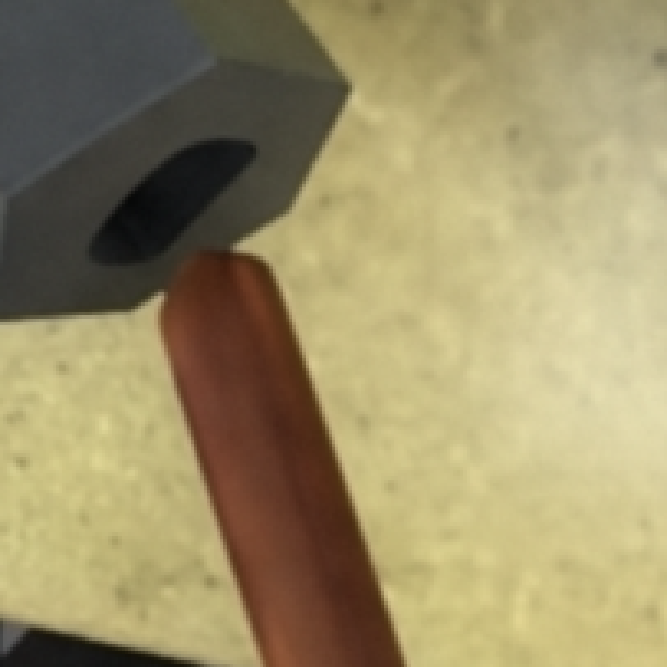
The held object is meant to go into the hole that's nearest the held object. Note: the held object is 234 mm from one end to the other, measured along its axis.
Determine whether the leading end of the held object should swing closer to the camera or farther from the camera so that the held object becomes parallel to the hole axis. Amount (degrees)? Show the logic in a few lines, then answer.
If it were straight, the held object would be seen about 66° from end-on
It's seen about 62° from end-on
Its tail end leans 66 - 62 = 4° closer to the camera, so its leading end points farther from the camera
So: closer, 4 deg
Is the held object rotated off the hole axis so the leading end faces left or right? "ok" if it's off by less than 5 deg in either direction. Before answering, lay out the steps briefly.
Leading end at (200, 255)
20 mm back along its center line: (267, 464)
If it were straight, that would be at (319, 445)
The difference has a component of 53.6 px left
At about 12.41 px/mm, that's 53.6 / 12.41 = 4.3 mm
Its tail end leans asin(4.3 / 20) = 12° that way, so its leading end points right
So: right
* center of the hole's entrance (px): (166, 203)
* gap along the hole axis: 5.9 mm
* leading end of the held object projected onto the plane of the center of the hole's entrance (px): (167, 204)
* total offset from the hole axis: 0.1 mm
